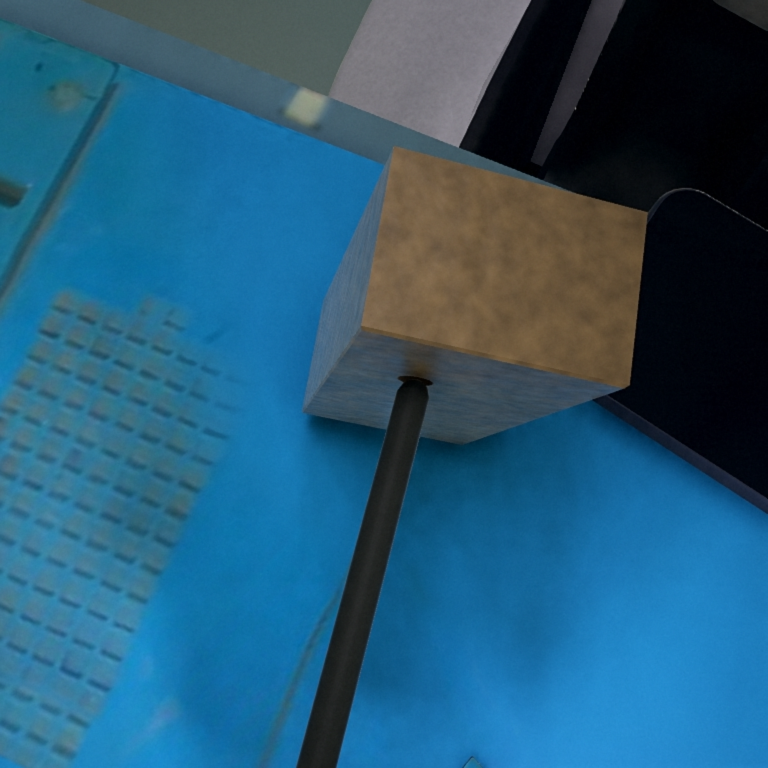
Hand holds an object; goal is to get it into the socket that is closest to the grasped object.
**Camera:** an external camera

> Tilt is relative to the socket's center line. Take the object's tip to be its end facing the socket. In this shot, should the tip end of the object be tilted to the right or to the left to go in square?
It should be tilted to the left.
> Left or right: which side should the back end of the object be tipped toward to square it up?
Right
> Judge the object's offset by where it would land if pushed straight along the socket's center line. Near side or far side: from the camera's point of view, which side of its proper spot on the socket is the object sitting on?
Near side
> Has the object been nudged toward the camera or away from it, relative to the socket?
Toward it
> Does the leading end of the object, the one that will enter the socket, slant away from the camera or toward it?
away
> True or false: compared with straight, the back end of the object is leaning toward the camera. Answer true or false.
true
